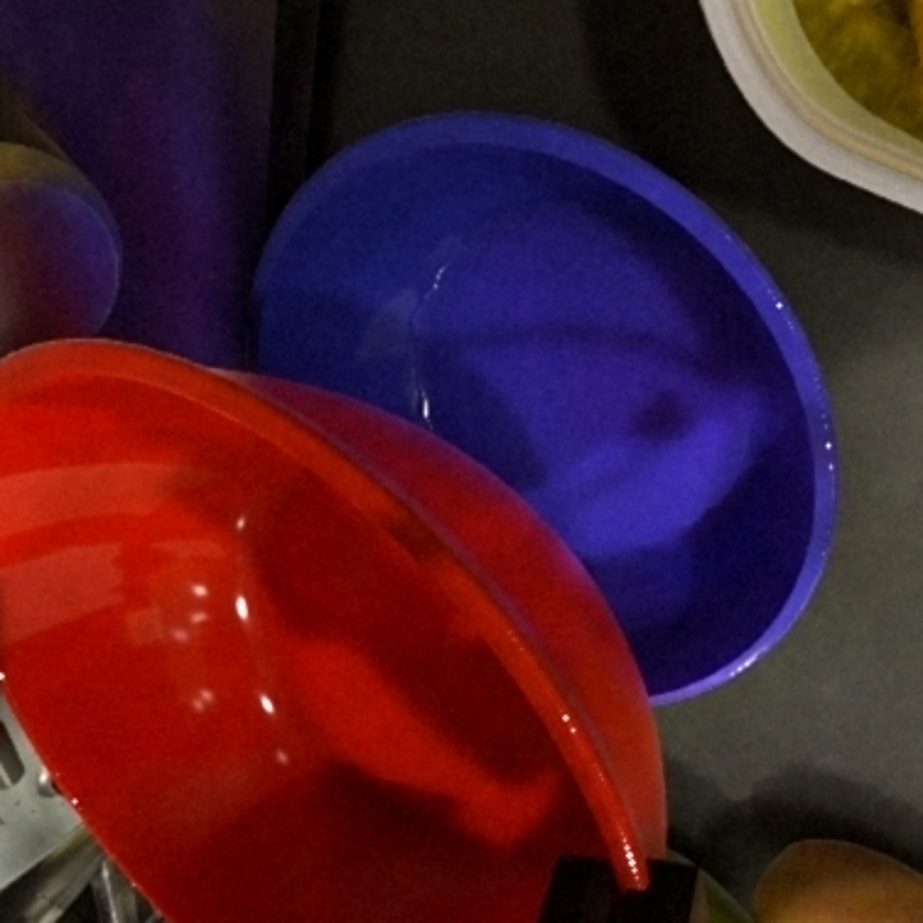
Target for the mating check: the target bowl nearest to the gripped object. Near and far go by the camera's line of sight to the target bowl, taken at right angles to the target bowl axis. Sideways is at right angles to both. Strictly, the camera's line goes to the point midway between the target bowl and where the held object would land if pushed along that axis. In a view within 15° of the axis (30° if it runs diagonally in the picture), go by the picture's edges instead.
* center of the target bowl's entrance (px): [510, 493]
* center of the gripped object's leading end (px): [423, 670]
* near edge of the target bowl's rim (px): [695, 234]
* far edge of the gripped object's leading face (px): [343, 761]
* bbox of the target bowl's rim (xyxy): [260, 142, 816, 693]
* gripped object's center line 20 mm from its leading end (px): [358, 721]
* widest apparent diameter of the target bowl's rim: 617 px
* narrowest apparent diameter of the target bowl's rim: 475 px
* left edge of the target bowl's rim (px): [264, 300]
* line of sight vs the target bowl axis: 41°
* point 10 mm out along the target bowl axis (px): [492, 516]
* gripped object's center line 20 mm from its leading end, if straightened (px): [372, 741]
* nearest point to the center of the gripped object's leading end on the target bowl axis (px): [420, 607]
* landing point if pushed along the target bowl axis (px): [506, 555]
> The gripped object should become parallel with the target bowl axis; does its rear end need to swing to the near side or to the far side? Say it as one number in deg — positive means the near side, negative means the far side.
-7
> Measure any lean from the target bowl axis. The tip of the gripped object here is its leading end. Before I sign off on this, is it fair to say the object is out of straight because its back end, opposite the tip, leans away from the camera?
No
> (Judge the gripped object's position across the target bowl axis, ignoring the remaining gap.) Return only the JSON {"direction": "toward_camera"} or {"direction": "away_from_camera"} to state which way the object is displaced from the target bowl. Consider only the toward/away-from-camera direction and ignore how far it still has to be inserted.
{"direction": "away_from_camera"}
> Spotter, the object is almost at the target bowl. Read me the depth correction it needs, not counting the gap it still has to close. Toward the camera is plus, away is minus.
+17.4 mm
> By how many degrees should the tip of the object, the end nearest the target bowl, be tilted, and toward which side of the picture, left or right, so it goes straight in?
12° to the left
